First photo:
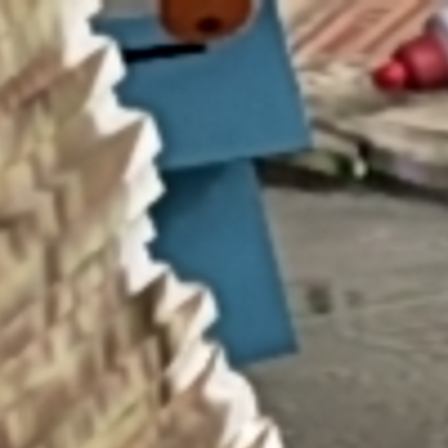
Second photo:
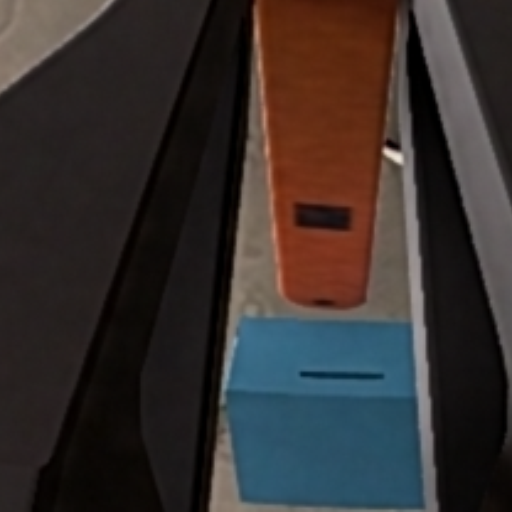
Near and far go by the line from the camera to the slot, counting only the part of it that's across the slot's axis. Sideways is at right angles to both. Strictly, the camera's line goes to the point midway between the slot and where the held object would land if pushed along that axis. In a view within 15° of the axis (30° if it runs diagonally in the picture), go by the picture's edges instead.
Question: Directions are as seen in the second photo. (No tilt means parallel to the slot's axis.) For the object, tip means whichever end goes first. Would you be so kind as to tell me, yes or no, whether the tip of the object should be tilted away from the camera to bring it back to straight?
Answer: No
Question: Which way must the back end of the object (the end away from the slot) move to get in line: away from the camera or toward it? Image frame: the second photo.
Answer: Away from the camera
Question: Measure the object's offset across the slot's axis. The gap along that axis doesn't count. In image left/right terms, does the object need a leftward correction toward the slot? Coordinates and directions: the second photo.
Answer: No
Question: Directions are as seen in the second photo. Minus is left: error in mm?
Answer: -2.5 mm
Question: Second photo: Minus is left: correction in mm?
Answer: 2.5 mm
